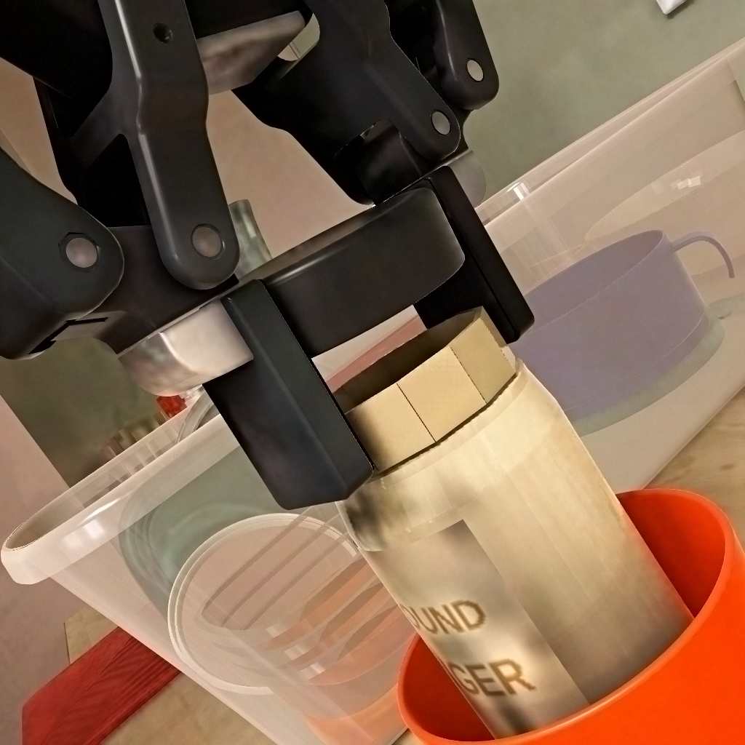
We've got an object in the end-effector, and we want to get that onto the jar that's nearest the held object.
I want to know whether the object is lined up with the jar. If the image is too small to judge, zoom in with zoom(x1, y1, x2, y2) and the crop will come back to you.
zoom(200, 130, 560, 490)
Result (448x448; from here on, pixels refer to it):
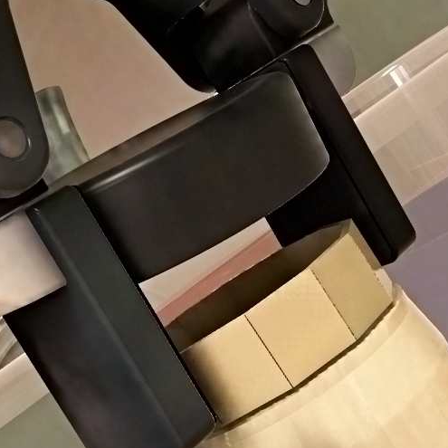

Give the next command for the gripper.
Tilt the object's back end 5° left and 5° away from the camera, pivoting on its bottom. Then guide it straight on.
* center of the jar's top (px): (232, 296)
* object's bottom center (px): (186, 232)
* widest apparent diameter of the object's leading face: 321 px
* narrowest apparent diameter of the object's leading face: 46 px
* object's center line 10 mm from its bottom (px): (155, 174)
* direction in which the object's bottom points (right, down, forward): [0.47, 0.86, 0.21]
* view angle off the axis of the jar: 82°
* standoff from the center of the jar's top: 12 mm
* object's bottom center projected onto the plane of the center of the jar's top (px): (230, 297)
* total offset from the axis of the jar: 1 mm
